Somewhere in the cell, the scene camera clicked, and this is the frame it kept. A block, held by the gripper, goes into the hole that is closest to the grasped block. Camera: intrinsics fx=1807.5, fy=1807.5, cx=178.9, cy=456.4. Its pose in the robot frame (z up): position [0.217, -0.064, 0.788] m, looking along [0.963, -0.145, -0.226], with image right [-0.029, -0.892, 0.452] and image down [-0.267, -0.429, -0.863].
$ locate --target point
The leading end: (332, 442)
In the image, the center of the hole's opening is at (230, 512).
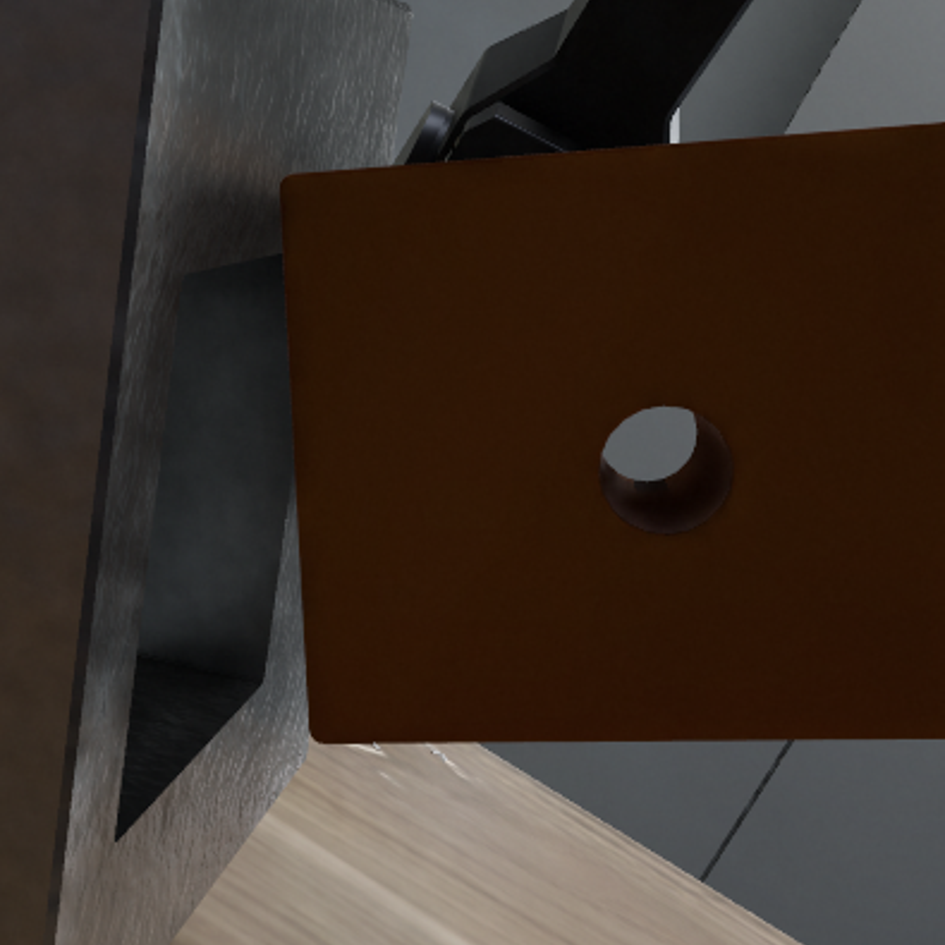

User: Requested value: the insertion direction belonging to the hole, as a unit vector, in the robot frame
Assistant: [0.34, 0.88, -0.34]
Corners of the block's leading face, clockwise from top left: (276, 173), (351, 208), (374, 643), (308, 746)
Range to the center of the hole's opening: 14.2 cm

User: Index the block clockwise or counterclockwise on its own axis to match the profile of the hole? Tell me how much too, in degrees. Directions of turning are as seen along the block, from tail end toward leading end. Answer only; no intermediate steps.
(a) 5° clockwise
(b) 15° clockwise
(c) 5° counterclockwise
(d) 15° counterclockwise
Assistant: c

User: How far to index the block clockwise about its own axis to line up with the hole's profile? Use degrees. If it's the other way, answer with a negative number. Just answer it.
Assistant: -5
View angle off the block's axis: 82°

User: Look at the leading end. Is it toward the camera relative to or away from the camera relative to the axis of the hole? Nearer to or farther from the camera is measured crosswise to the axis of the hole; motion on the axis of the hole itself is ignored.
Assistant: Away

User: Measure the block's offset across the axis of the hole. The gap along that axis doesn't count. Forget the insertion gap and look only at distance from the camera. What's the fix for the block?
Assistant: Move it toward the camera.

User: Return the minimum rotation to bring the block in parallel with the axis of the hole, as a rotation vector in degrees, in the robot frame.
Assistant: [11, -6, -4]
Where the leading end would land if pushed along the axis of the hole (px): (252, 428)

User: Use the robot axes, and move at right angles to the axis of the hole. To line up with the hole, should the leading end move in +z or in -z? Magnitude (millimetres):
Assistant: -z, 6.0 mm

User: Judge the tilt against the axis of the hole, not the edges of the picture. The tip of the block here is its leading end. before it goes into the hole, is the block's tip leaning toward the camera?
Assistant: yes

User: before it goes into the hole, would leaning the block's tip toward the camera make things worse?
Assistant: yes

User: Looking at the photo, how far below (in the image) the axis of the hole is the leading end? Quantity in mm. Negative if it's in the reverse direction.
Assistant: -6.9

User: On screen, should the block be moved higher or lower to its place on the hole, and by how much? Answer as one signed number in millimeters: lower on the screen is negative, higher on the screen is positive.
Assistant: -6.9 mm
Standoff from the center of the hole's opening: 6.6 mm

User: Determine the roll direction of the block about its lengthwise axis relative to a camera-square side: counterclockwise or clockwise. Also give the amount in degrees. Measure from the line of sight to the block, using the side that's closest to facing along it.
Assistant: Counterclockwise, 4°
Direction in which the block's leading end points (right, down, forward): [-0.97, 0.04, 0.22]

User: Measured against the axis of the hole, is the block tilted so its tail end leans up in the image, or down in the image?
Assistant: Up

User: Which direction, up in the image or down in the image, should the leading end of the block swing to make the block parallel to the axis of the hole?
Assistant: Up
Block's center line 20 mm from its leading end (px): (591, 431)
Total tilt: 13°
